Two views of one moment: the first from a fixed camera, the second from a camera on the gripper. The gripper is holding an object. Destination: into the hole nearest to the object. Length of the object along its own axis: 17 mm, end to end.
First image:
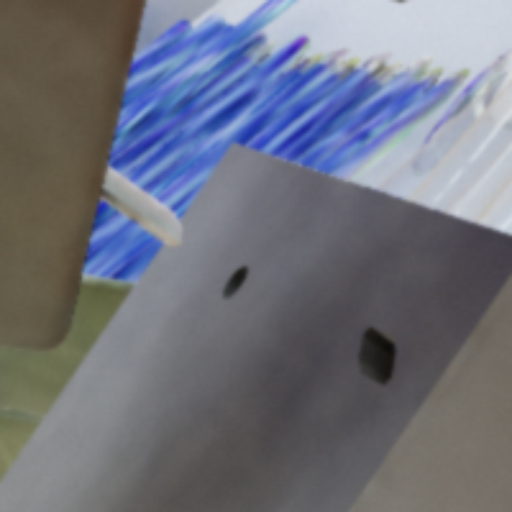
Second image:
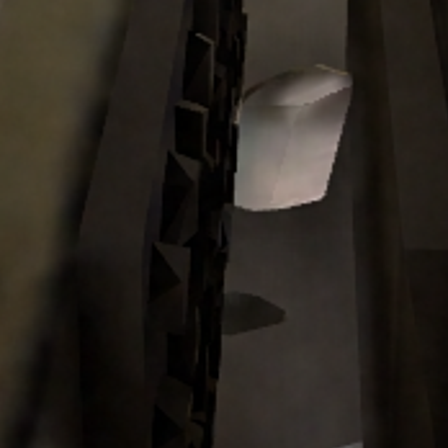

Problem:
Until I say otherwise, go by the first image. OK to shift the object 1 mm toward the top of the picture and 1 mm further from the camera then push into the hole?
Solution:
Not yet. That move goes the wrong way. Move the object 1 mm toward the top of the picture and 1 mm nearer to the camera. Then push it straight in.
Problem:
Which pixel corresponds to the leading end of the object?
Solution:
(177, 233)
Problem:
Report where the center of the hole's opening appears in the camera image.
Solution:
(377, 355)
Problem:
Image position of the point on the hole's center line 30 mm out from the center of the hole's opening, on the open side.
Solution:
(25, 104)
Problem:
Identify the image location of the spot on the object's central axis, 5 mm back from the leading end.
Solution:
(117, 191)
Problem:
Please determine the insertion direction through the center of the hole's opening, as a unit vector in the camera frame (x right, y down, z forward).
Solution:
[0.78, 0.53, 0.33]
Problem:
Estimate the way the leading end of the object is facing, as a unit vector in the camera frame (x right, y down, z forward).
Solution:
[0.78, 0.53, 0.32]
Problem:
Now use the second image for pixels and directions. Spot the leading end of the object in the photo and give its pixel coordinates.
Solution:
(269, 201)
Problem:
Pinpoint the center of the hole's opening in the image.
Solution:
(231, 313)
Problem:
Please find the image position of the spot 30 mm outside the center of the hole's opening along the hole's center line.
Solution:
(279, 121)
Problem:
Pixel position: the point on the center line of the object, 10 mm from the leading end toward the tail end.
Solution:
(288, 130)
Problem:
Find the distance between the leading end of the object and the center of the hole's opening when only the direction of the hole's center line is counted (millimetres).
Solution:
16
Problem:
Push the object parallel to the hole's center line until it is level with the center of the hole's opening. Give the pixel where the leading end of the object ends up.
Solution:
(244, 296)
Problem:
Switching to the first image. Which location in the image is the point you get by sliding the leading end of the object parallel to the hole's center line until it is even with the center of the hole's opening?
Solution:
(361, 364)
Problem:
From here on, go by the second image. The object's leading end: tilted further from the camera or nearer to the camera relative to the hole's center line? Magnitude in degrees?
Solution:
0°
